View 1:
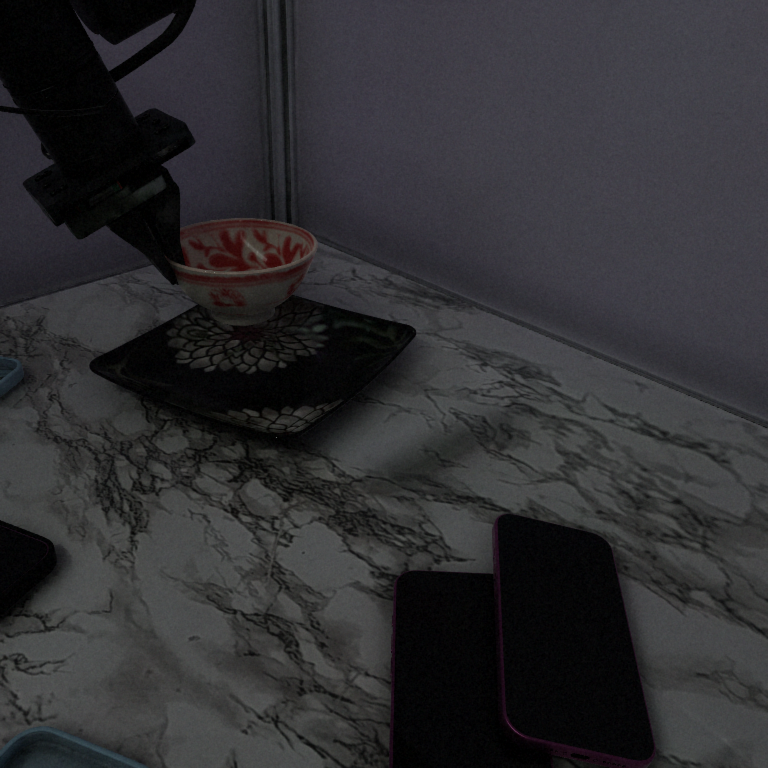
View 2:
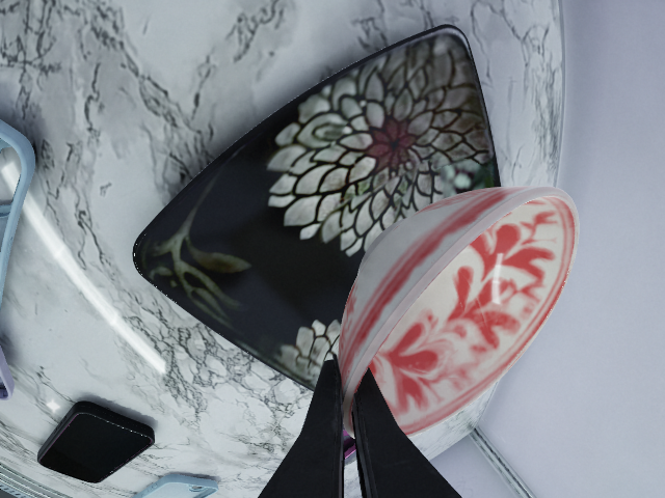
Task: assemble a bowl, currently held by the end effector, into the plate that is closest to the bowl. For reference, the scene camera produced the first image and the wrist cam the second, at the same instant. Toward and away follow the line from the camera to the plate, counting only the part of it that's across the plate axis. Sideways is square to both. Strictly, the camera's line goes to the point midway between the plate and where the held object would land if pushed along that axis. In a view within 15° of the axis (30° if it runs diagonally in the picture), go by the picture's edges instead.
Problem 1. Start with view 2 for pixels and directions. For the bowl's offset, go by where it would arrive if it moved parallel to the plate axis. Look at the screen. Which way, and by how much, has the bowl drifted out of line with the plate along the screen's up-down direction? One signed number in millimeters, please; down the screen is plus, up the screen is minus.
-2 mm

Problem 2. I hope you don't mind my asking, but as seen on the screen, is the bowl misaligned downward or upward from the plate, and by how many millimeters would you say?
Upward, 2 mm

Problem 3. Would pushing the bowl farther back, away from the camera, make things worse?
No

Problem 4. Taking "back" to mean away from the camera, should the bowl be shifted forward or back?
back

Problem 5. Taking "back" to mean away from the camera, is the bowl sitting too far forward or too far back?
too far forward
